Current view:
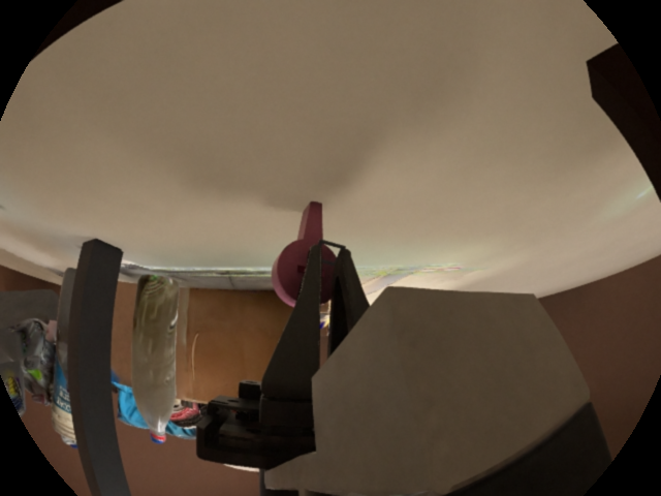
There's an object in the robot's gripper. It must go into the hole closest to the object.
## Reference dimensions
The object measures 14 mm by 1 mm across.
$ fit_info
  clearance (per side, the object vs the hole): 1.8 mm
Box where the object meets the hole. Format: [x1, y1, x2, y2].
[280, 210, 390, 320]
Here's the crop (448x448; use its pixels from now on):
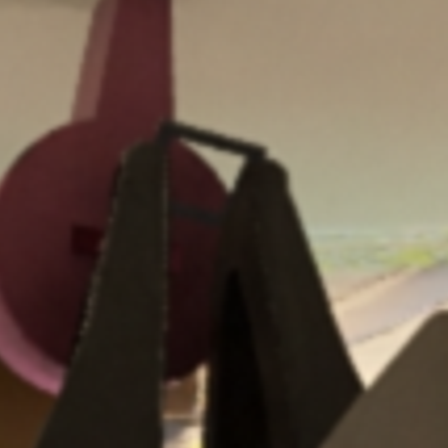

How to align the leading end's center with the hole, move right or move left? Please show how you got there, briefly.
Leading end at [182, 214], hole at [126, 248]
Gap along the axis ≈ 11.1 mm
Pushed straight in, it lands at [152, 234]
Its miss has a component of 25.2 px right
Scale that way ≈ 6.22 px/mm
Offset = 25.2 / 6.22 = 4.1 mm
Final answer: Left

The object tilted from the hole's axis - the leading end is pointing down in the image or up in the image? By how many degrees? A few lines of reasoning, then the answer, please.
Leading end at [182, 214]
10 mm back along its center line: [198, 175]
If it were straight, that would be at [213, 194]
The difference has a component of 18.1 px up in the image
At about 7.08 px/mm, that's 18.1 / 7.08 = 2.6 mm
Its back end leans asin(2.6 / 10) = 15° that way, so its leading end points down in the image
Final answer: Down, 15°

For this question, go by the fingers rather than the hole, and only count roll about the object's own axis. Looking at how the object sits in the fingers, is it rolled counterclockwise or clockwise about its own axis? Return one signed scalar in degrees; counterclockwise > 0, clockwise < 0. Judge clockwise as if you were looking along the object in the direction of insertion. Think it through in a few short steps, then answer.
Across its leading end, its midline runs from [134, 201] to [229, 227]
Square in the fingers, that would run from [133, 208] to [230, 220]
So it's rolled about 10° clockwise
Final answer: -10

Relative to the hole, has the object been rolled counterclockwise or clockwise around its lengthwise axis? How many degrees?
Clockwise, 12°

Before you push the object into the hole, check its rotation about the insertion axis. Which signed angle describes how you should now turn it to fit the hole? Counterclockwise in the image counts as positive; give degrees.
+12°

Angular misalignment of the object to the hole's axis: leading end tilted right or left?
Right

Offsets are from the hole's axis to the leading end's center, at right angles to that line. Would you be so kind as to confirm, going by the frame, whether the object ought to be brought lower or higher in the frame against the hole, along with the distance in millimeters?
Lower, 2.7 mm

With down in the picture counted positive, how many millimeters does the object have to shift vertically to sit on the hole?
2.7 mm
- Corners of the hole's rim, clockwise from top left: [72, 223], [181, 244], [179, 272], [69, 253]
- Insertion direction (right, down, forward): [-0.43, 0.32, 0.84]
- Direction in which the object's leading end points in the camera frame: [-0.23, 0.57, 0.79]
